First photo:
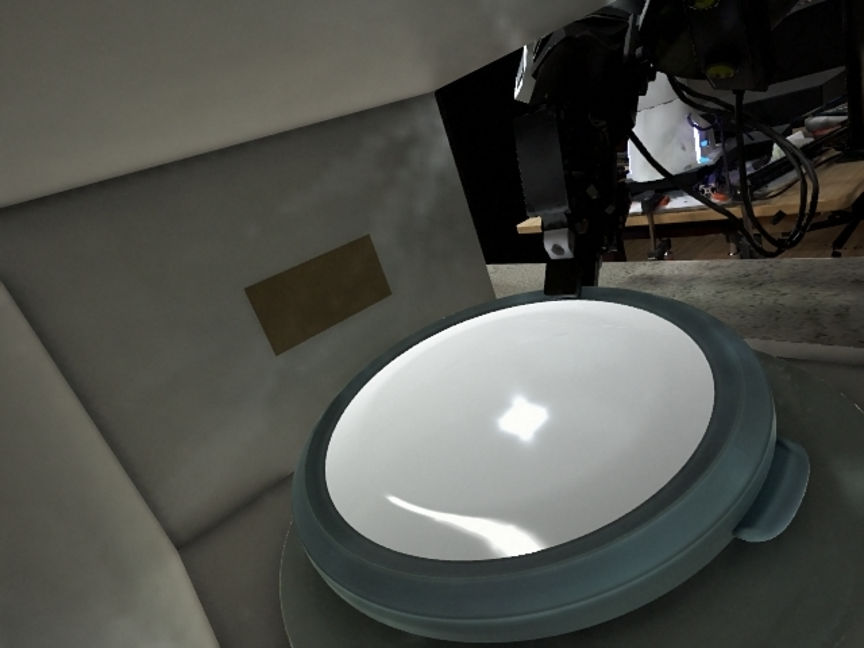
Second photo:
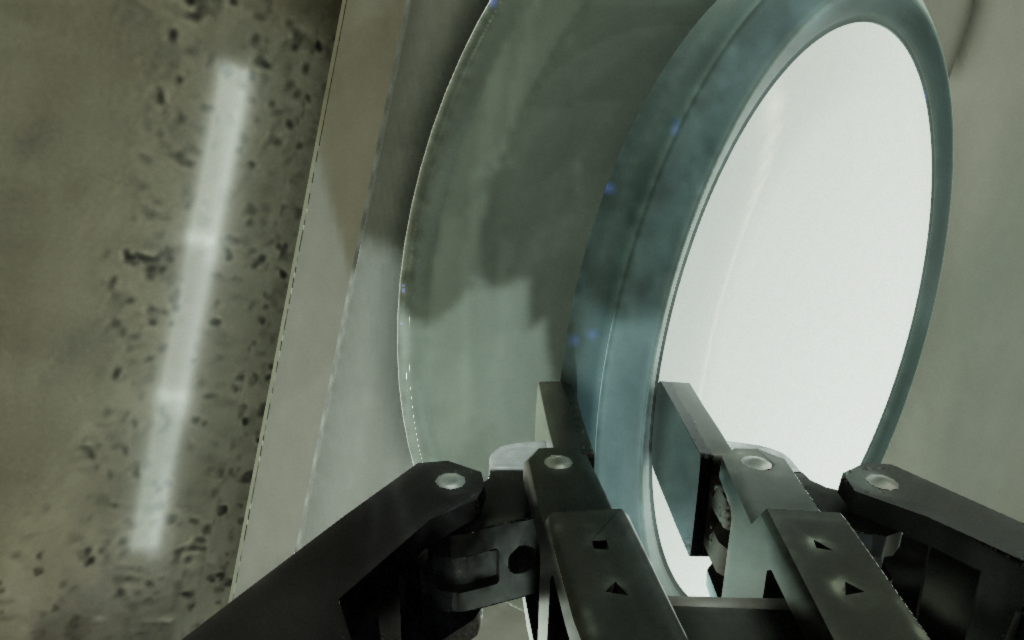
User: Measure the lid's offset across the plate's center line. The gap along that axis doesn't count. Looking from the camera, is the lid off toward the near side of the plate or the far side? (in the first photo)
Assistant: Far side
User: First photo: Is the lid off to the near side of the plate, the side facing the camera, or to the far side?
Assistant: far
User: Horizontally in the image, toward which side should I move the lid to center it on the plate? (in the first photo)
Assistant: The right.
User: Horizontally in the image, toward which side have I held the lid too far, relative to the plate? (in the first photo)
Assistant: The left.
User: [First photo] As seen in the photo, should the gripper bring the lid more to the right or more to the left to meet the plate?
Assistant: It should bring it more to the right.
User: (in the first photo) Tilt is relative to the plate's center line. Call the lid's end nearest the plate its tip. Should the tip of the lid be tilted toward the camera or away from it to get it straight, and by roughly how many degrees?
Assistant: Toward the camera, 6°
